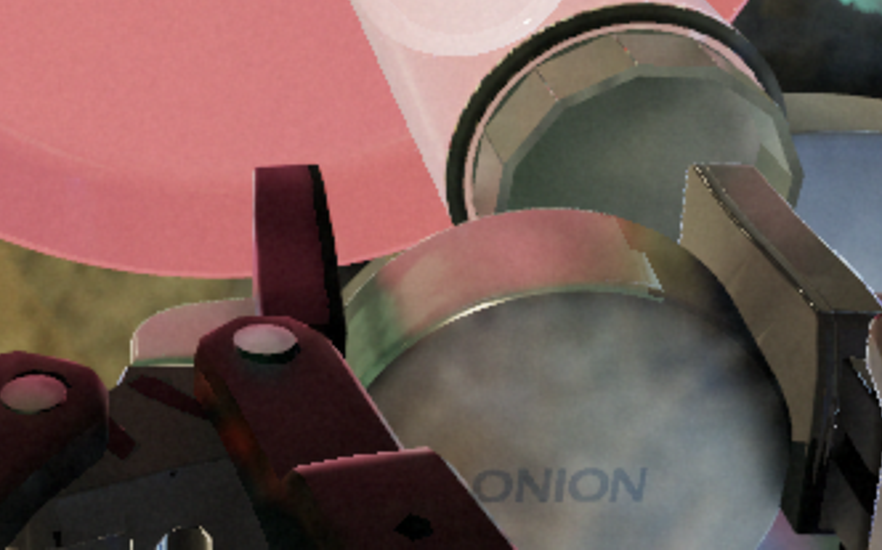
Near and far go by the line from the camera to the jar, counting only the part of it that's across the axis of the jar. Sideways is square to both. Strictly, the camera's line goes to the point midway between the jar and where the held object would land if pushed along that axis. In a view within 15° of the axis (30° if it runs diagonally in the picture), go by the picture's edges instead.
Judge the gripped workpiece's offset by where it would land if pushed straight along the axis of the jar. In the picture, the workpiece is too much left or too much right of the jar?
Too much left
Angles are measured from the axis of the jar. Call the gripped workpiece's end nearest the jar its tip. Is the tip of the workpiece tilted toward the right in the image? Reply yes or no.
yes
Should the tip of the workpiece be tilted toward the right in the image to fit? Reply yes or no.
no
